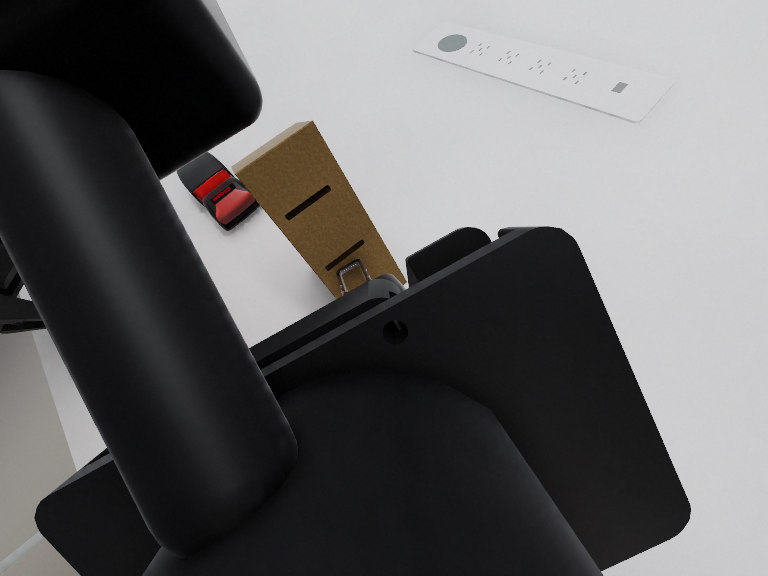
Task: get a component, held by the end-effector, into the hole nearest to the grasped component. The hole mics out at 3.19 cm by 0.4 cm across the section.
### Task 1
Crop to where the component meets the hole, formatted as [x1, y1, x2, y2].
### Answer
[290, 210, 390, 310]
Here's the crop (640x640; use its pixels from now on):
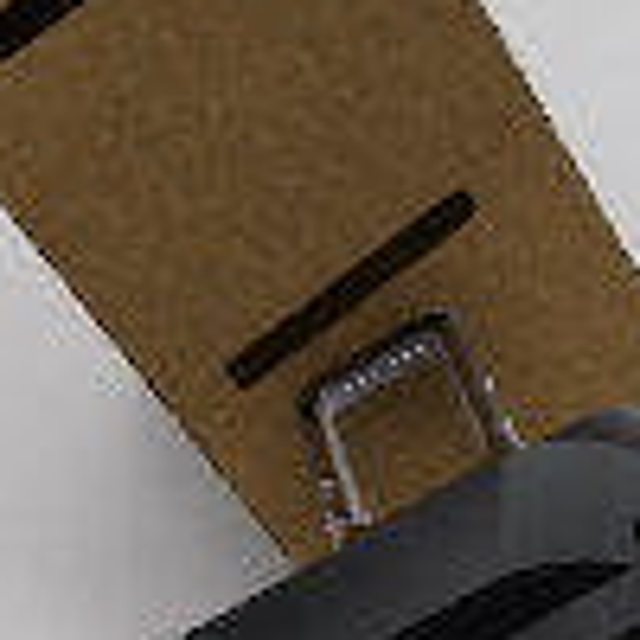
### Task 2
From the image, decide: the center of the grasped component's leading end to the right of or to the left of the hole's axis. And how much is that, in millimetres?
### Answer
right, 1.2 mm
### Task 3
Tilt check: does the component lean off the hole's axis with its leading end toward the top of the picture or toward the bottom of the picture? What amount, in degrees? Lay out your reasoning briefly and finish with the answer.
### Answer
Leading end at [372, 351]
20 mm back along its center line: [412, 453]
If it were straight, that would be at [443, 420]
The difference has a component of 29.3 px toward the bottom of the picture
At about 9.29 px/mm, that's 29.3 / 9.29 = 3.2 mm
Its back end leans asin(3.2 / 20) = 9° that way, so its leading end points toward the top of the picture
=> up, 9°
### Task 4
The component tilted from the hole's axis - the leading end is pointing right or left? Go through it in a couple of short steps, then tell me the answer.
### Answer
Leading end at [372, 351]
20 mm back along its center line: [412, 453]
If it were straight, that would be at [443, 420]
The difference has a component of 30.7 px left
At about 9.71 px/mm, that's 30.7 / 9.71 = 3.2 mm
Its back end leans asin(3.2 / 20) = 9° that way, so its leading end points right
=> right
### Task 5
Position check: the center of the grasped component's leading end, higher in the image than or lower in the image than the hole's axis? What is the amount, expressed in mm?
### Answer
lower, 6.7 mm
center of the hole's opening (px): [352, 288]
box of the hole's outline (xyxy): [226, 188, 477, 392]
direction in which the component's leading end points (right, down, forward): [-0.29, -0.56, 0.78]
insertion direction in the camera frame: [-0.44, -0.40, 0.80]
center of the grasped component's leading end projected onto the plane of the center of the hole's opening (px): [367, 346]
